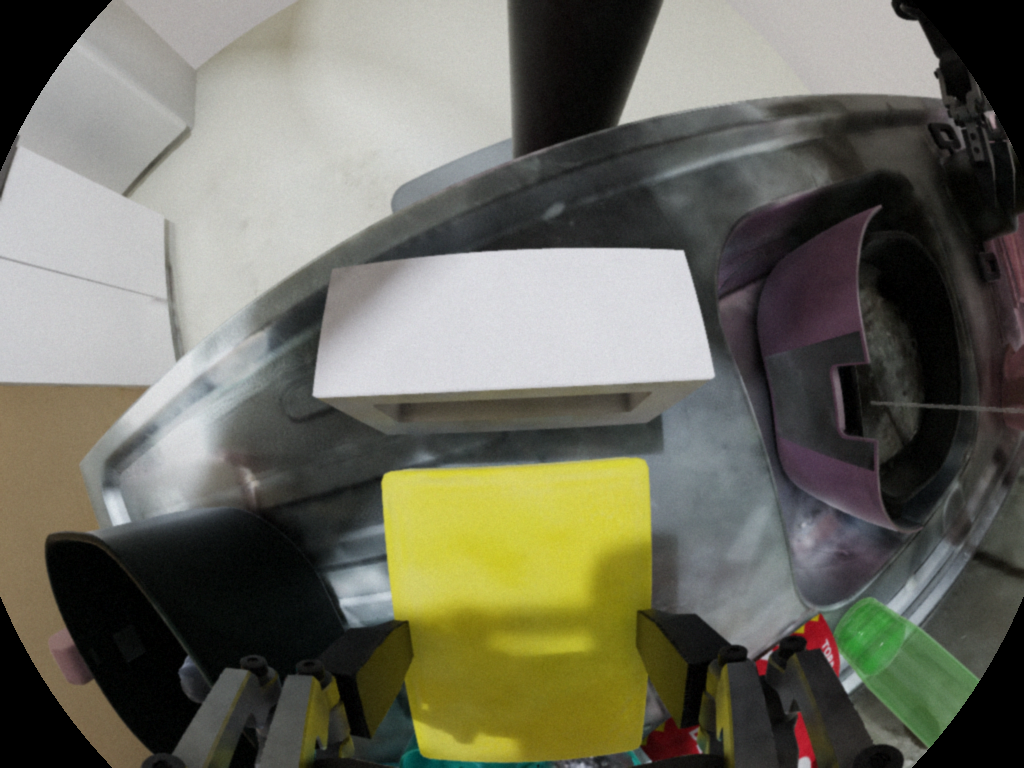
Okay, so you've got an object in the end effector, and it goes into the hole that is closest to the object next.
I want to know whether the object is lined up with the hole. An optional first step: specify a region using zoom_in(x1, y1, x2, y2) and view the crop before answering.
zoom_in(250, 248, 770, 768)
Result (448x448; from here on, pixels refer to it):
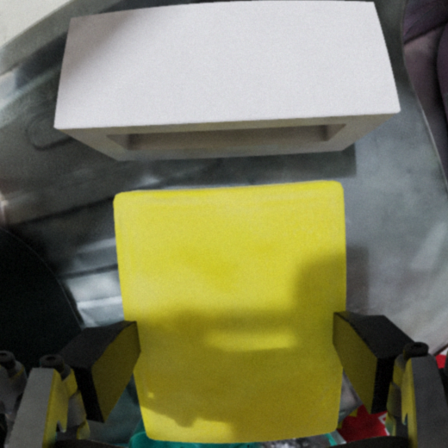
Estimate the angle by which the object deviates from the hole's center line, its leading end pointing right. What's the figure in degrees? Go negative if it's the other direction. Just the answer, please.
-1
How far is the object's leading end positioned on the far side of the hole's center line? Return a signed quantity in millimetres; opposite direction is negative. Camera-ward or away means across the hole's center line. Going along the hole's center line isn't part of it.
1
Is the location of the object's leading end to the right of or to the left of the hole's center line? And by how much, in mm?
0 mm
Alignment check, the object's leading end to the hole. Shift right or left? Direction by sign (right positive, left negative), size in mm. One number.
0
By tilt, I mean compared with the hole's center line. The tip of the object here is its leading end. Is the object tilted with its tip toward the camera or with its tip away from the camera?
It's tilted 7° with its tip toward the camera.
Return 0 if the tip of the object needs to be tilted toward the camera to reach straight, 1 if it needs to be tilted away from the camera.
1
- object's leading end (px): [227, 187]
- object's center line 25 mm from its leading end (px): [231, 252]
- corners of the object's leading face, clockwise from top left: [113, 192], [132, 189], [324, 179], [342, 179]
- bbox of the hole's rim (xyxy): [103, 123, 348, 150]
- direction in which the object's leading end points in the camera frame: [-0.06, -0.98, 0.17]
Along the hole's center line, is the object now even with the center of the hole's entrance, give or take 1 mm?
no
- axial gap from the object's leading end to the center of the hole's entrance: 19 mm
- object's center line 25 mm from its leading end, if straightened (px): [230, 253]
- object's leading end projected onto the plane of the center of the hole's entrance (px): [225, 139]
